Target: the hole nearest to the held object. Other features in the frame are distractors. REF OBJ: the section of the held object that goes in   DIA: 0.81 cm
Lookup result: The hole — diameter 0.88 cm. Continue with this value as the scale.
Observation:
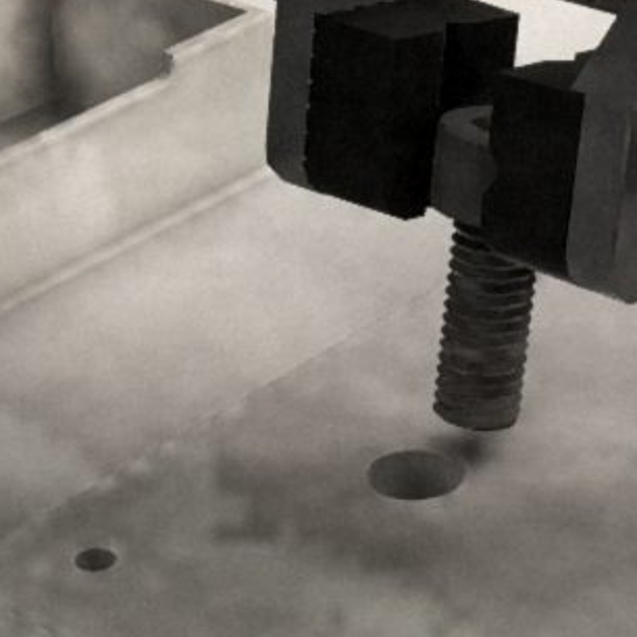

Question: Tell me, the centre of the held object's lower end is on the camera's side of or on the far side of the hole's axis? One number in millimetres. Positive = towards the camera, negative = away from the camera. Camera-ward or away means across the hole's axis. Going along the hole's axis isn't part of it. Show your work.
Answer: Lower end at (475, 415), hole at (414, 473)
Gap along the axis ≈ 3.7 mm
Pushed straight in, it lands at (475, 449)
Its miss has a component of 24.3 px away from the camera
Scale that way ≈ 5.48 px/mm
Offset = 24.3 / 5.48 = 4.4 mm
=> -4.4
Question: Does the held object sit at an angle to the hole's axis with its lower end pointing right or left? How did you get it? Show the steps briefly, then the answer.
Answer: Lower end at (475, 415)
10 mm back along its center line: (487, 315)
If it were straight, that would be at (475, 321)
The difference has a component of 12.2 px right
At about 10.91 px/mm, that's 12.2 / 10.91 = 1.1 mm
Its tail end leans asin(1.1 / 10) = 6° that way, so its lower end points left
=> left
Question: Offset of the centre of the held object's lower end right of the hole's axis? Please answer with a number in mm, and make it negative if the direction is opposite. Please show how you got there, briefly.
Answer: Lower end at (475, 415), hole at (414, 473)
Gap along the axis ≈ 3.7 mm
Pushed straight in, it lands at (475, 449)
Its miss has a component of 61.2 px right
Scale that way ≈ 10.72 px/mm
Offset = 61.2 / 10.72 = 5.7 mm
=> 5.7
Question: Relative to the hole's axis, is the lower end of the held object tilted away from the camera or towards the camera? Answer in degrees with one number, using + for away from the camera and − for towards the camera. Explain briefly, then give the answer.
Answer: Lower end at (475, 415)
10 mm back along its center line: (487, 315)
If it were straight, that would be at (475, 321)
The difference has a component of 6.9 px away from the camera
At about 5.1 px/mm, that's 6.9 / 5.1 = 1.4 mm
Its tail end leans asin(1.4 / 10) = 8° that way, so its lower end points towards the camera
=> -8
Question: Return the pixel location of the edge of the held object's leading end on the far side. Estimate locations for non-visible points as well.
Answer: (474, 399)
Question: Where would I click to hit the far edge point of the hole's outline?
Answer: (414, 449)
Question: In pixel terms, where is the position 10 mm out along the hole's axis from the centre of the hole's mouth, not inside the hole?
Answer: (413, 380)
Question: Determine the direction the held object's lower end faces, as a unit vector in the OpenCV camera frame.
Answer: [-0.07, 0.92, 0.38]
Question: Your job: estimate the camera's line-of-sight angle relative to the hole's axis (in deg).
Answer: 59
